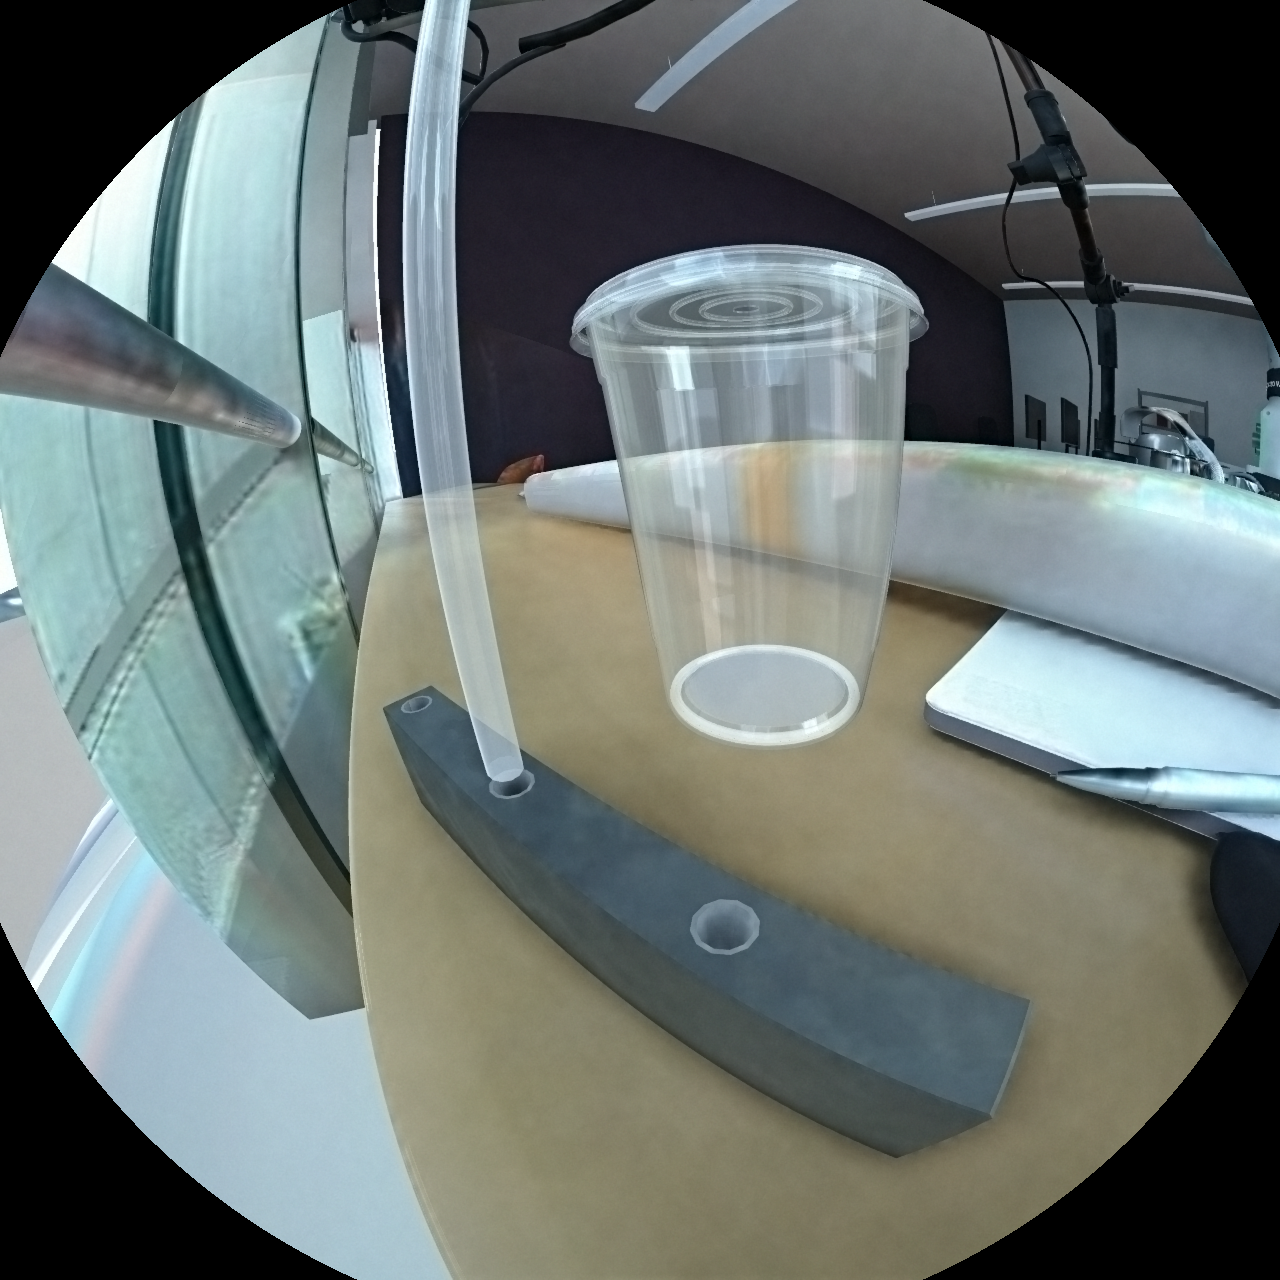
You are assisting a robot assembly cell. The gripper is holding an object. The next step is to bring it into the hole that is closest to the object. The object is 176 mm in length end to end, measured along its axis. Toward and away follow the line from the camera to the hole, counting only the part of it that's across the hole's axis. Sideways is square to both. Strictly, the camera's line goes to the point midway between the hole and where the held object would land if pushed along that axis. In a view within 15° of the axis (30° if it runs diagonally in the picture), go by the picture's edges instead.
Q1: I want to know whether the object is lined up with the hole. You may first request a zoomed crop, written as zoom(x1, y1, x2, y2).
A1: zoom(360, 600, 620, 860)
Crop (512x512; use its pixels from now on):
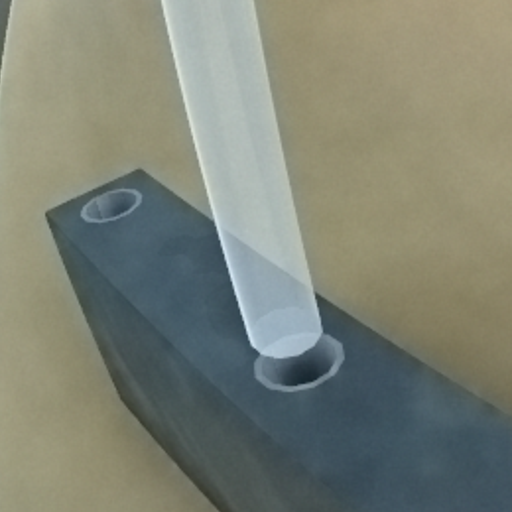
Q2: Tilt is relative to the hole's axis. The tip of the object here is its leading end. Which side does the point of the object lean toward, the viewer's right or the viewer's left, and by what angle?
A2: The viewer's left, 1.6°
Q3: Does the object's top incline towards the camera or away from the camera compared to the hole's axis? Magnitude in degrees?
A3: Towards, 6.5°
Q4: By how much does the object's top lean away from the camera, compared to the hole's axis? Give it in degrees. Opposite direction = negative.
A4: -6.5
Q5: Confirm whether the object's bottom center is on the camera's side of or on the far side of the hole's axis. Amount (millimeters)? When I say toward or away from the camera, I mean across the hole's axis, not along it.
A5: Camera's side, 3.5 mm
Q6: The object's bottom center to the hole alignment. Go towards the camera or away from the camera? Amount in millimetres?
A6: Away, 3.5 mm
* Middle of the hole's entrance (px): (298, 360)
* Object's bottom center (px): (285, 332)
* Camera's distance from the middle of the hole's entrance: 8.3 cm
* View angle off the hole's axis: 53.0°
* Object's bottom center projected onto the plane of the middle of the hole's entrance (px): (303, 386)
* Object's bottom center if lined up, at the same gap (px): (282, 307)
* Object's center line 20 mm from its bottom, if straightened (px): (220, 102)
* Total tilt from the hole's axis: 6.7°
